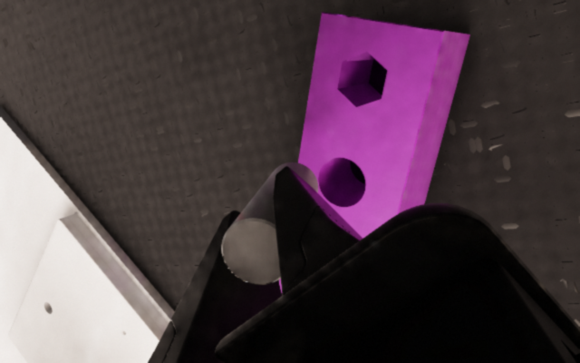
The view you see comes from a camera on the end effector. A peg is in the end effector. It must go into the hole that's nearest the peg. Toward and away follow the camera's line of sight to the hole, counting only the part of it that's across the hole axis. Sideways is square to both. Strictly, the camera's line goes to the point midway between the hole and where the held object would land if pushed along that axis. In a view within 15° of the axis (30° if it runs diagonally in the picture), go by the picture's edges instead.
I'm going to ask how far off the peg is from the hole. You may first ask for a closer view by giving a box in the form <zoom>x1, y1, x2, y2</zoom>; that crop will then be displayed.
<zoom>20, 0, 380, 360</zoom>
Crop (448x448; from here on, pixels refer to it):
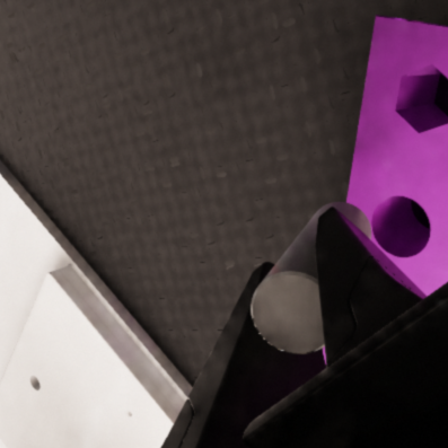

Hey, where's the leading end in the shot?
[340, 231]

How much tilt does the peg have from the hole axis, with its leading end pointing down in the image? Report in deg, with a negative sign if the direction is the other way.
-11

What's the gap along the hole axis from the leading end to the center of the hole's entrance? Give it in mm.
17.6 mm

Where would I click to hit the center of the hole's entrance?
[400, 227]

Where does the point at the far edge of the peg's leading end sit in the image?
[316, 247]

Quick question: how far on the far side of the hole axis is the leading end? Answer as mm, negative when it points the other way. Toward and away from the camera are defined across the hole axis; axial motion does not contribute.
6.3

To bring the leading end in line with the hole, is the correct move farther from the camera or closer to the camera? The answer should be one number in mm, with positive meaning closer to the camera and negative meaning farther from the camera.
6.3

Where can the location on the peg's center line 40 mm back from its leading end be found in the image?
[305, 294]

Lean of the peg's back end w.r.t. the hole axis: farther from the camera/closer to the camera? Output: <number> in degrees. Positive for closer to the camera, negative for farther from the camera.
16

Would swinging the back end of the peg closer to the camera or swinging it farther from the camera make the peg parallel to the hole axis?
farther

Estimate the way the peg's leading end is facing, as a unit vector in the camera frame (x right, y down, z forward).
[0.18, -0.29, 0.94]

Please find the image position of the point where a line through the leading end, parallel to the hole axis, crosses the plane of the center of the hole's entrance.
[370, 215]

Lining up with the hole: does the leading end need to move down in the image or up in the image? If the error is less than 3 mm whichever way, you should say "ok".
down
